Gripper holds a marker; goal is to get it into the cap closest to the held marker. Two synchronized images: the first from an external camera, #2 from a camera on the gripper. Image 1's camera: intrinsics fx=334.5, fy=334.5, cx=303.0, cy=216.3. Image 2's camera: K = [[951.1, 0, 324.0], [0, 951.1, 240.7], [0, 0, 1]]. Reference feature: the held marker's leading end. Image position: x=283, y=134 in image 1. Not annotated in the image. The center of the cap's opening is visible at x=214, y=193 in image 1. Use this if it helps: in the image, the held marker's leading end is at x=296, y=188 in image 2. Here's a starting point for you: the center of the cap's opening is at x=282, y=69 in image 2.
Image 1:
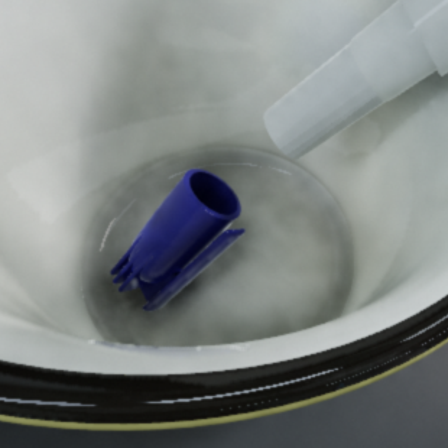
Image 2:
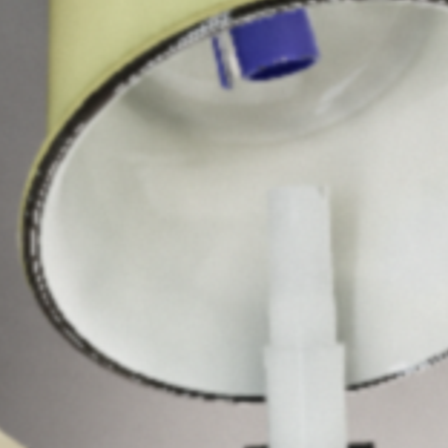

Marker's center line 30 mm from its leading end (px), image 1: x=418, y=35
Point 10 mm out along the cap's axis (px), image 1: x=240, y=164
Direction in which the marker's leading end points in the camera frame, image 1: [-0.77, 0.43, 0.48]
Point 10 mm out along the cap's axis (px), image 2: x=295, y=119
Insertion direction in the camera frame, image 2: [-0.26, -0.97, 0.02]
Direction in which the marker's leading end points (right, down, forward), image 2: [-0.04, -1.00, 0.02]
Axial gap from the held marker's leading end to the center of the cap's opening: 23 mm
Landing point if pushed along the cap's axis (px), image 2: x=266, y=74
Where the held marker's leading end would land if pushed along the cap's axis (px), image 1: x=220, y=203
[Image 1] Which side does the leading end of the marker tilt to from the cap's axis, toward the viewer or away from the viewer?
Away
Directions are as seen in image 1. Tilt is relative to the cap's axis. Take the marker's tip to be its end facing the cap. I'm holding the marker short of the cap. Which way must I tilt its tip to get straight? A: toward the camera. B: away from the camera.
A
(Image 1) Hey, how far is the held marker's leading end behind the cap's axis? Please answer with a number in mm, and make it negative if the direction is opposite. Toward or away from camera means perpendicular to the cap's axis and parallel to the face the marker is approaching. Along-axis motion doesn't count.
-2
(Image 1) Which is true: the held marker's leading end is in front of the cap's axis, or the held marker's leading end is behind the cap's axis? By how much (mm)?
In front, 2 mm
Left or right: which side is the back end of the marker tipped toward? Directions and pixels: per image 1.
Right
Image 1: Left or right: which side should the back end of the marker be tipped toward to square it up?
Left
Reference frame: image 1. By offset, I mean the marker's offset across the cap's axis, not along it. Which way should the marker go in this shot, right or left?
It should go left.
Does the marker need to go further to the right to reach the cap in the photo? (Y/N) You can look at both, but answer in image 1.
N
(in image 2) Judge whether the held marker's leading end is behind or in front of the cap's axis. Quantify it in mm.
0 mm
